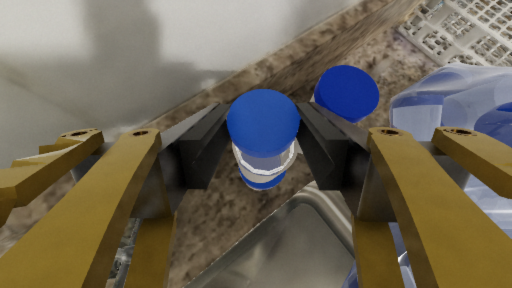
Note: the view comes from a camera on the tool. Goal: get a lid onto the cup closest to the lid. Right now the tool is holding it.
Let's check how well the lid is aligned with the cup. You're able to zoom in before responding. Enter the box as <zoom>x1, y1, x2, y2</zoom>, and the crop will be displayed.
<zoom>200, 60, 340, 200</zoom>
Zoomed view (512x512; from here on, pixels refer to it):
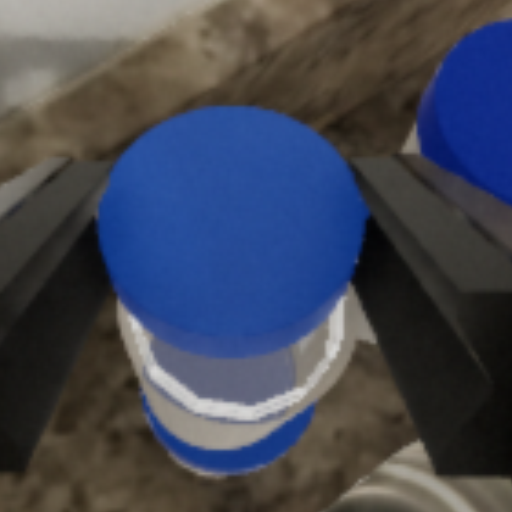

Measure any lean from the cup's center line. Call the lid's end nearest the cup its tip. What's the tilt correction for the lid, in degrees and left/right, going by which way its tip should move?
5° left

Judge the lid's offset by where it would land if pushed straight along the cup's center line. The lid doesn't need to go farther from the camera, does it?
No, it doesn't.

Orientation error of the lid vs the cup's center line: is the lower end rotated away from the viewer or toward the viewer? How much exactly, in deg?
4° toward
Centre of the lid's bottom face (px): (229, 240)
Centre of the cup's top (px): (238, 306)
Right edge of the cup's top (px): (345, 332)
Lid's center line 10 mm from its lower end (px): (230, 212)
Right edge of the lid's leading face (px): (354, 264)
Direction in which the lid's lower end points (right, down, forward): [0.03, 0.40, 0.92]
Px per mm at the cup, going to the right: 5.5
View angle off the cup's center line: 19°
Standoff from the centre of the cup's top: 3.3 mm
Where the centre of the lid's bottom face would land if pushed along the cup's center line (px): (228, 247)
